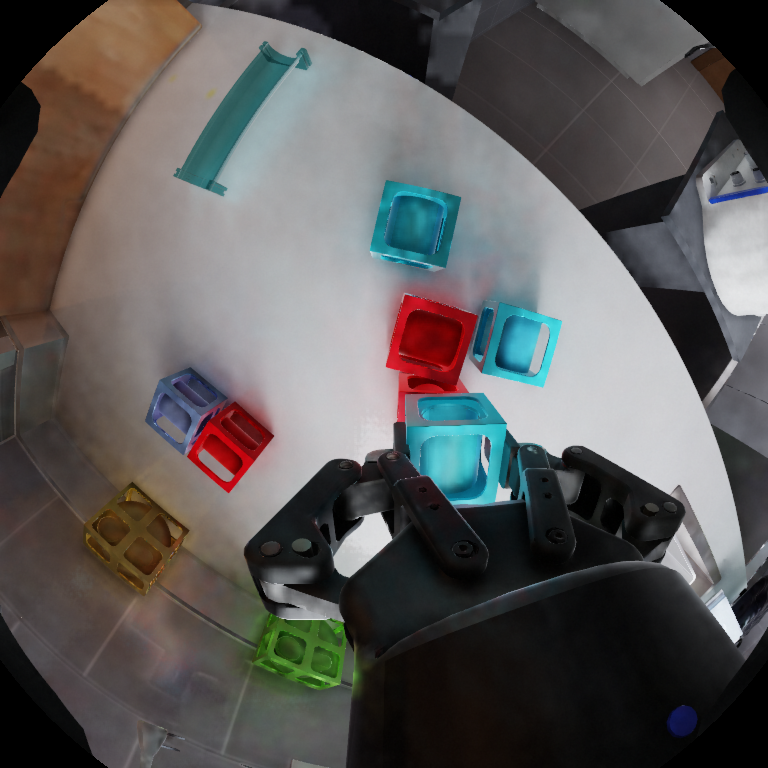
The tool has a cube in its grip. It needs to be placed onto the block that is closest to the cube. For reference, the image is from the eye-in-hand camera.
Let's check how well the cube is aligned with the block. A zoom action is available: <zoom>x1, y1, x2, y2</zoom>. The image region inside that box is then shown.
<zoom>360, 340, 520, 500</zoom>
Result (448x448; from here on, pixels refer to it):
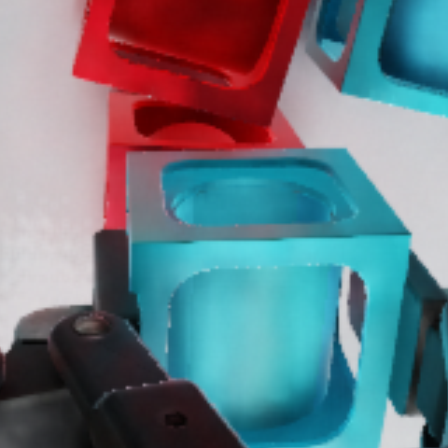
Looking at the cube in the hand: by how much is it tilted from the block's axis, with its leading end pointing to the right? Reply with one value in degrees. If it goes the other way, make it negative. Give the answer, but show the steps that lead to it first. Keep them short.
Leading end at (233, 251)
30 mm back along its center line: (259, 321)
If it were straight, that would be at (255, 321)
The difference has a component of 4.3 px to the right
At about 5.65 px/mm, that's 4.3 / 5.65 = 0.8 mm
Its back end leans asin(0.8 / 30) = 2° that way, so its leading end points to the left
So: -2
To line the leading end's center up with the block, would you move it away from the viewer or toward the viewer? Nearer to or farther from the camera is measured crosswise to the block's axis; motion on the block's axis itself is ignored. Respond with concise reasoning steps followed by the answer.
Leading end at (233, 251), block at (204, 242)
Gap along the axis ≈ 16.9 mm
Pushed straight on, it lands at (224, 220)
Its miss has a component of 16.0 px toward the viewer
Scale that way ≈ 4.05 px/mm
Offset = 16.0 / 4.05 = 4.0 mm
So: away
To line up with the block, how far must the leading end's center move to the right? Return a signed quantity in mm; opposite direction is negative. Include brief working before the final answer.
Leading end at (233, 251), block at (204, 242)
Gap along the axis ≈ 16.9 mm
Pushed straight on, it lands at (224, 220)
Its miss has a component of 24.9 px to the right
Scale that way ≈ 4.45 px/mm
Offset = 24.9 / 4.45 = 5.6 mm
So: -5.6
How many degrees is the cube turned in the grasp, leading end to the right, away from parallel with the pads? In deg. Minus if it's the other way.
0
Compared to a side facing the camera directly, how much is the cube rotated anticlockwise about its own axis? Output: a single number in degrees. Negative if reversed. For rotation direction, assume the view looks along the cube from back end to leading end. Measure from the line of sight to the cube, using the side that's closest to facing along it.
-21
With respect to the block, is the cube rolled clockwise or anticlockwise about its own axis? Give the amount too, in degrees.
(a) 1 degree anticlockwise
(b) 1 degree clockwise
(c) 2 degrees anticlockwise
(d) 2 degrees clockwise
c
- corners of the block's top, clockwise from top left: (107, 144), (312, 149), (290, 331), (101, 328)
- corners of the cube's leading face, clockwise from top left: (125, 150), (346, 146), (328, 340), (125, 348)
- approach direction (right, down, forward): [0.04, -0.28, 0.96]
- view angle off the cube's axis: 26 degrees
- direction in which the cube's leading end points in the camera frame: [0.01, -0.28, 0.96]
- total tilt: 2 degrees
